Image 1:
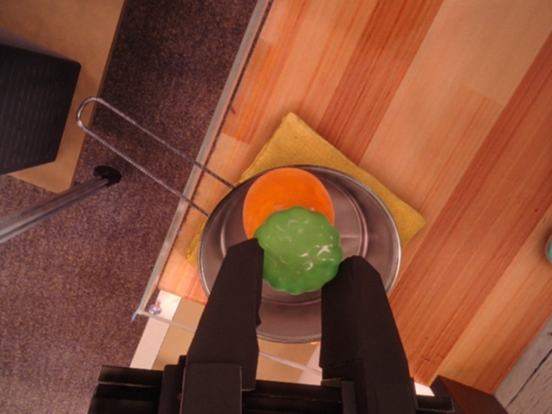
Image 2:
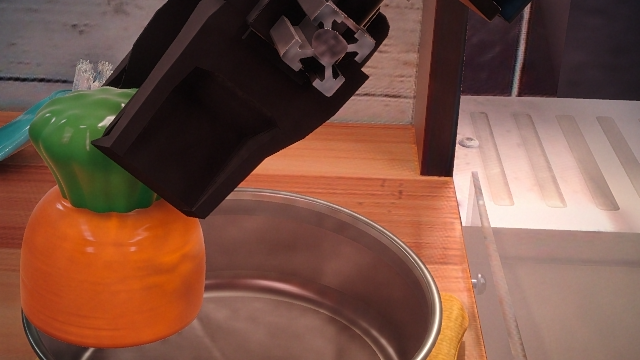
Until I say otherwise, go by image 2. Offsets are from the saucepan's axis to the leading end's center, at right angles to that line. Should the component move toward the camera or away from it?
away
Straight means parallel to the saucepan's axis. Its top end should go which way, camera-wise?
Toward the camera.
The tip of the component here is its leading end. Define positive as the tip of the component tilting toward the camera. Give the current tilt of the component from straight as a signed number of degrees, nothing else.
2
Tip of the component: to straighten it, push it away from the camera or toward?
Away
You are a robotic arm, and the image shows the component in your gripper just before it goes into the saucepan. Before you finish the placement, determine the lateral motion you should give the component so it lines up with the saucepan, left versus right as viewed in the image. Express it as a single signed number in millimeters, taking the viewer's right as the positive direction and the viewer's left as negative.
+27.1 mm
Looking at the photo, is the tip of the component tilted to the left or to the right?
To the left.
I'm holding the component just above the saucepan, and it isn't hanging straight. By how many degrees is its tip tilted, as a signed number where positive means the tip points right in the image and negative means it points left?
-5°
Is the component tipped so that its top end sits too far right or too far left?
right
